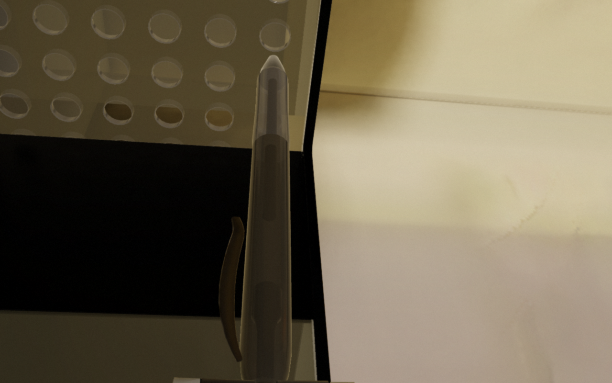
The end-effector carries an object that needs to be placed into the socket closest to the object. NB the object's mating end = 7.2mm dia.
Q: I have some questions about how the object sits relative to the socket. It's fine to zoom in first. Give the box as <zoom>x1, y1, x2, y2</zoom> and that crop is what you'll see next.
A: <zoom>210, 10, 320, 120</zoom>
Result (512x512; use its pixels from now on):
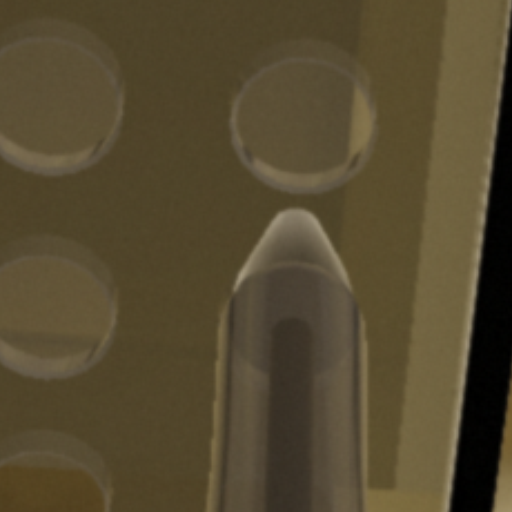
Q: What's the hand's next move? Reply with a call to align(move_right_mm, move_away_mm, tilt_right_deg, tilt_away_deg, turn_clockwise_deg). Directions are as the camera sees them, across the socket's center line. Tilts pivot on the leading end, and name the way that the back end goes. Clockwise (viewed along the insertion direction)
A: align(0.6, 0.1, 0, 2, 0)
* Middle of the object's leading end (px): (295, 224)
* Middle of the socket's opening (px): (303, 126)
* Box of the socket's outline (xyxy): [236, 63, 371, 187]
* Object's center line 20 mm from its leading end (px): (292, 357)
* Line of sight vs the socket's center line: 27°
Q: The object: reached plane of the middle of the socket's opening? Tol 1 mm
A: No
